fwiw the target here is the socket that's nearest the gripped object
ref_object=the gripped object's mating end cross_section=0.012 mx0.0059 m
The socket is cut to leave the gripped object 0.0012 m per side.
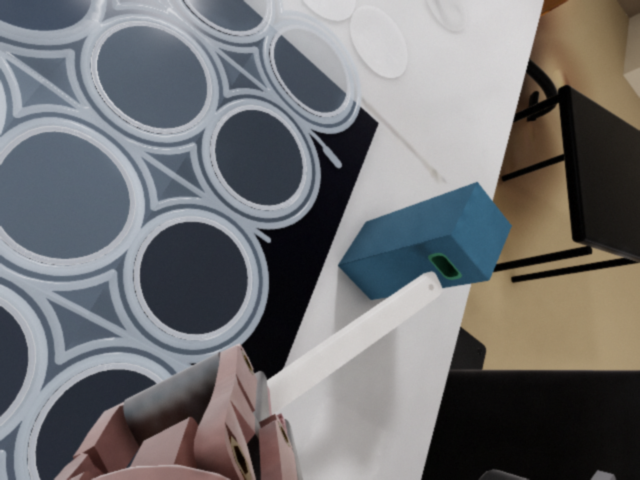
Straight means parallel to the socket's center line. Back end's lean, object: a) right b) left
b

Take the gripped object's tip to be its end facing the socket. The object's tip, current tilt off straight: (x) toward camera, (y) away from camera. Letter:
y
